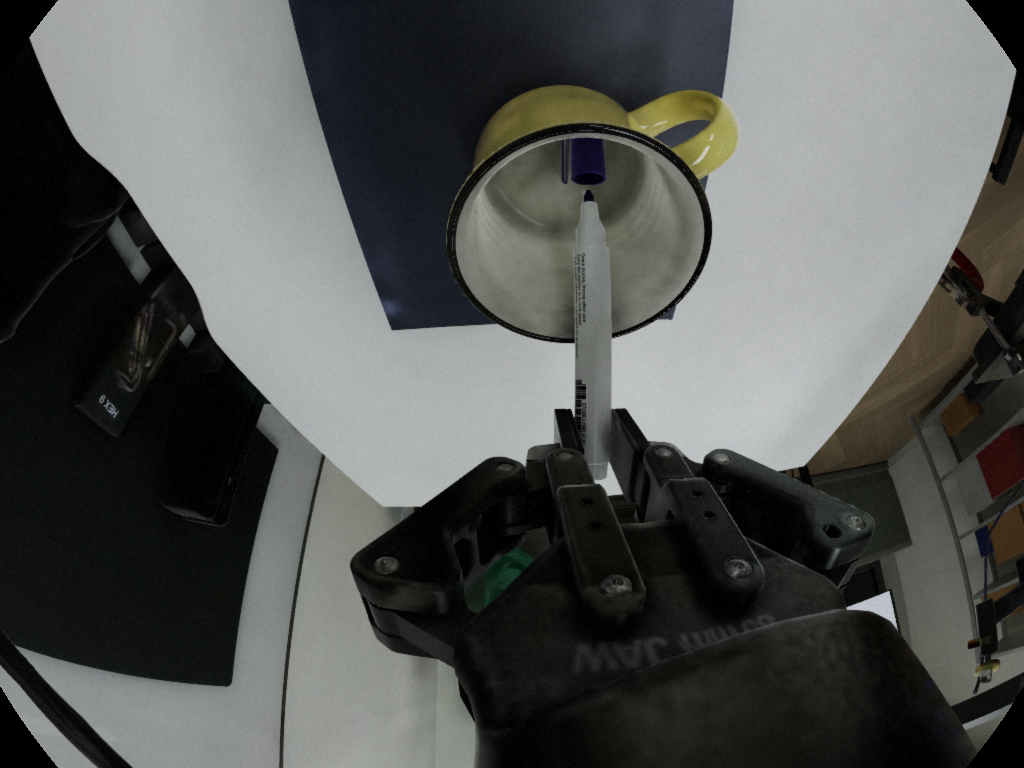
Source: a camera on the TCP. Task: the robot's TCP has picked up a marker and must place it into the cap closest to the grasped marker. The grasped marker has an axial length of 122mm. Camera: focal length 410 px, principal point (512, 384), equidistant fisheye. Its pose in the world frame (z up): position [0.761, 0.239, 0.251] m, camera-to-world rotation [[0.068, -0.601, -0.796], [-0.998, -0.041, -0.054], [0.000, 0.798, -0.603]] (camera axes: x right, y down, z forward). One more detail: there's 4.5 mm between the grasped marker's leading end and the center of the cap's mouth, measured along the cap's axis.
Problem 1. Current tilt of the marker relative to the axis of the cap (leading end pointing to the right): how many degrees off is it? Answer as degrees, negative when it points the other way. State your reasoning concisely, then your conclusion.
Leading end at (588, 189)
50 mm back along its center line: (592, 299)
If it were straight, that would be at (590, 301)
The difference has a component of 2.2 px to the right
At about 2.42 px/mm, that's 2.2 / 2.42 = 0.9 mm
Its back end leans asin(0.9 / 50) = 1° that way, so its leading end points to the left
Answer: -1
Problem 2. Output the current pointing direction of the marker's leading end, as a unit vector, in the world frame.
[0.58, 0.03, -0.81]
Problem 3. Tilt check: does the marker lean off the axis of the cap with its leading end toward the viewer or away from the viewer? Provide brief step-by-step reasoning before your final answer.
If it were straight, the marker would be seen about 68° from end-on
It's seen about 62° from end-on
Its back end leans 68 - 62 = 6° toward the viewer, so its leading end points away from the viewer
Answer: away
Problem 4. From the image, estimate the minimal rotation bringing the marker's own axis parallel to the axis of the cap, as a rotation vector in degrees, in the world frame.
[1, -6, 0]
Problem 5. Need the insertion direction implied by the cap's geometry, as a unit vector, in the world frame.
[0.67, 0.04, -0.74]
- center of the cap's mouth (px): (588, 179)
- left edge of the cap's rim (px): (573, 179)
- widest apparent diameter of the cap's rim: 30 px
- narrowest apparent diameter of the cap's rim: 12 px
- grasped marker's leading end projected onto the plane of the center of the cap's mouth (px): (588, 180)
